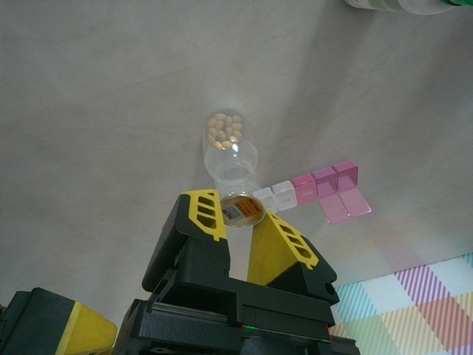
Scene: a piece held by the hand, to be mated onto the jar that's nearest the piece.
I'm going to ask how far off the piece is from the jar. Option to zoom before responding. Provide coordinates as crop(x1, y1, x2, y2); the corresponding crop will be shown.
crop(180, 130, 280, 230)
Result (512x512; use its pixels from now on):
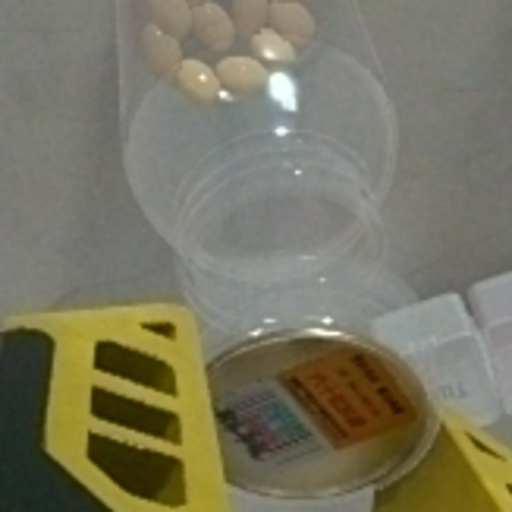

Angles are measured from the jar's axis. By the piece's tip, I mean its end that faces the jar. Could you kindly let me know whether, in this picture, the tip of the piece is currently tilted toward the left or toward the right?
The tip is tilted toward the right.

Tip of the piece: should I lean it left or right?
Left.

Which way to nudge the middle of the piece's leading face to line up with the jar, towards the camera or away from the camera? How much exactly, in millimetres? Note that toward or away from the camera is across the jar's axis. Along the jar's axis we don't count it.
2 mm towards

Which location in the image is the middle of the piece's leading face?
(301, 346)

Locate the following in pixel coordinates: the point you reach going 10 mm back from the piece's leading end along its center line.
(303, 396)

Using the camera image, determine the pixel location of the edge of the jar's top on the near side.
(270, 187)

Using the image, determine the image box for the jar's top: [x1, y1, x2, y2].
[181, 186, 388, 344]

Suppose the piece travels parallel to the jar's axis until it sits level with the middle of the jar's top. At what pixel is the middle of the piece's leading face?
(287, 277)

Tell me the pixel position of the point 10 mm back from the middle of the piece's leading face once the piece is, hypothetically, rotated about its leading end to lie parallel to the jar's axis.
(311, 396)

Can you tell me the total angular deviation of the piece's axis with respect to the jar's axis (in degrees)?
6
